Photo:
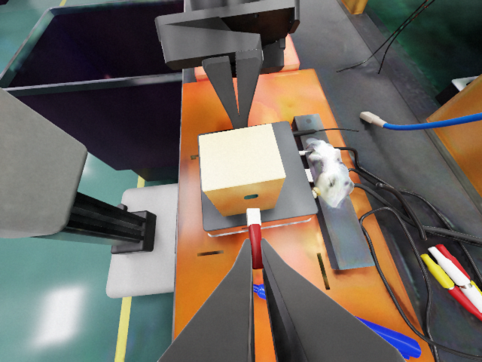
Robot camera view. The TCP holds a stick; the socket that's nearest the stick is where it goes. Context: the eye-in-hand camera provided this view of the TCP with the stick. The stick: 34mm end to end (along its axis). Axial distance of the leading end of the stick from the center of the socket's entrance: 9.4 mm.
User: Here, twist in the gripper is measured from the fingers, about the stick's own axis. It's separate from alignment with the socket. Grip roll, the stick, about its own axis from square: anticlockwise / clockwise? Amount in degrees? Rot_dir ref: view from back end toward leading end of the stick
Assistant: Can't tell exactly from this view: probably between 33.0 deg clockwise and 4.0 deg anticlockwise. I'd look again from closer, or from another side.
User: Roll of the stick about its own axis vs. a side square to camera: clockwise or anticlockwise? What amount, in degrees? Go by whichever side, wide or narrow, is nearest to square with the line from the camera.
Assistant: Hard to tell from this view: probably between 38.0 deg clockwise and 1.0 deg clockwise. I'd look again from closer, or from another side.
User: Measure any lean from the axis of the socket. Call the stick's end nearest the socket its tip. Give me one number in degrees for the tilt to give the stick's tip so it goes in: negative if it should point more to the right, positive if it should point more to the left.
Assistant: +5.5°
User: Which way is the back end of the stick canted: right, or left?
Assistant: It's canted left.
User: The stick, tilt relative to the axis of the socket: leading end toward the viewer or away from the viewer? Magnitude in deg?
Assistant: 0.3 deg toward
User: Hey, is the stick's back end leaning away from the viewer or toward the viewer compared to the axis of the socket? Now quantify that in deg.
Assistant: 0.3 deg away
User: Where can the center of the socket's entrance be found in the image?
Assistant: (251, 196)
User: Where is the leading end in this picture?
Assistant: (252, 209)
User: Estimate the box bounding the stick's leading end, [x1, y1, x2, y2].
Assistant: [246, 208, 259, 209]
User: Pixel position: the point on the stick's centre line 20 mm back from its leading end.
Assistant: (255, 242)
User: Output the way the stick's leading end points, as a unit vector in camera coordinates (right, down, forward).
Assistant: [-0.05, -0.92, 0.39]
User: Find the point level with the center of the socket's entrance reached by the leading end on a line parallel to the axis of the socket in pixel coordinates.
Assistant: (250, 195)
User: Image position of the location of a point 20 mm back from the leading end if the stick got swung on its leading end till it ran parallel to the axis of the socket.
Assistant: (258, 242)
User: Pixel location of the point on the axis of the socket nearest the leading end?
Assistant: (253, 210)
